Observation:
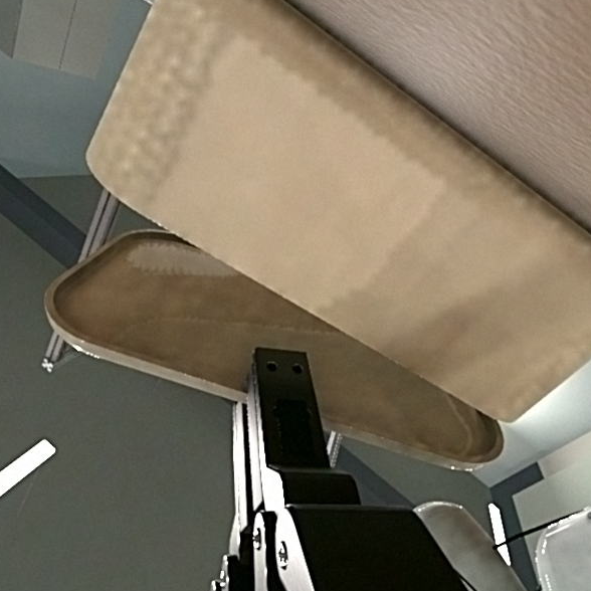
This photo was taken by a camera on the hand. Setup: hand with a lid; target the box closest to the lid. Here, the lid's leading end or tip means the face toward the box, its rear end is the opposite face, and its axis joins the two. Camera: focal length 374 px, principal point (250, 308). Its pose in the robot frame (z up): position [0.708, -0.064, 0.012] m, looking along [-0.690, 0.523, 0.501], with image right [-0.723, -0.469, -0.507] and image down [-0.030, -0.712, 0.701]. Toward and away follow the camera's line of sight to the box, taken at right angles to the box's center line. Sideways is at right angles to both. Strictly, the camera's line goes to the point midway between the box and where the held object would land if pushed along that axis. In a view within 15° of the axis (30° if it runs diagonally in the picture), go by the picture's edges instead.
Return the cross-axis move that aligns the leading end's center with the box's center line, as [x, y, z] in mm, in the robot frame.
[0.4, 3.9, 0.0]
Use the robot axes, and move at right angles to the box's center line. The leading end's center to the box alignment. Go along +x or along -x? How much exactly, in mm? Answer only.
0 mm
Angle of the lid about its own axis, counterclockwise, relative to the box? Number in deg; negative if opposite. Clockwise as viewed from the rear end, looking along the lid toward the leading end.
3
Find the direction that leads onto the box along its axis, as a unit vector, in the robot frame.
[0.00, 0.00, -1.00]
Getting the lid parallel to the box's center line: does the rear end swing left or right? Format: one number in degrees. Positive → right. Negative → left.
-15
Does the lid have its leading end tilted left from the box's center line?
Yes
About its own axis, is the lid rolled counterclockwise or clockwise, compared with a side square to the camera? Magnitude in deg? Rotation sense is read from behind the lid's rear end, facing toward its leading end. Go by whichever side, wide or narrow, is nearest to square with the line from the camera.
Clockwise, 8°
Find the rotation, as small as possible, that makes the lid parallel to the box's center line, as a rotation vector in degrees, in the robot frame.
[-11, 10, 0]
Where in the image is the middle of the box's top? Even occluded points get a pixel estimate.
(322, 255)
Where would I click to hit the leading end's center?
(284, 316)
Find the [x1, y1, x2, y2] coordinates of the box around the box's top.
[91, 126, 516, 421]
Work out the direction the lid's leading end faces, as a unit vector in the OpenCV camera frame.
[0.28, -0.82, -0.50]
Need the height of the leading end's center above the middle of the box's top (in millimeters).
36 mm
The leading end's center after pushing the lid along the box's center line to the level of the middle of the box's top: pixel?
(328, 261)
